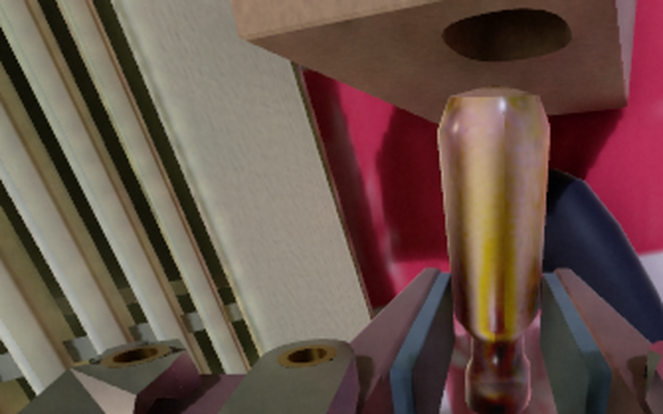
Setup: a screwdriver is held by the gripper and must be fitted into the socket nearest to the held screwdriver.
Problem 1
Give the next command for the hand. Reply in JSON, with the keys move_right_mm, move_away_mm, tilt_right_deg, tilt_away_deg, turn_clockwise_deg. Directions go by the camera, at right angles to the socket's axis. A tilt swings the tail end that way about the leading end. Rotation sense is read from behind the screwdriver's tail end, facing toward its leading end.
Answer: {"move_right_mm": 2.9, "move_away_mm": -1.6, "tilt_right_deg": 1, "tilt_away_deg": -13, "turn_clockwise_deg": 0}
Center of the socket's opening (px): (507, 39)
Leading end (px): (493, 84)
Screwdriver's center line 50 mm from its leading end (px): (497, 313)
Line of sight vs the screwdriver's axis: 89.9 degrees
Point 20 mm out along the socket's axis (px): (509, 159)
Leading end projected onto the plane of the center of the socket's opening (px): (492, 42)
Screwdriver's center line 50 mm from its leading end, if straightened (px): (499, 328)
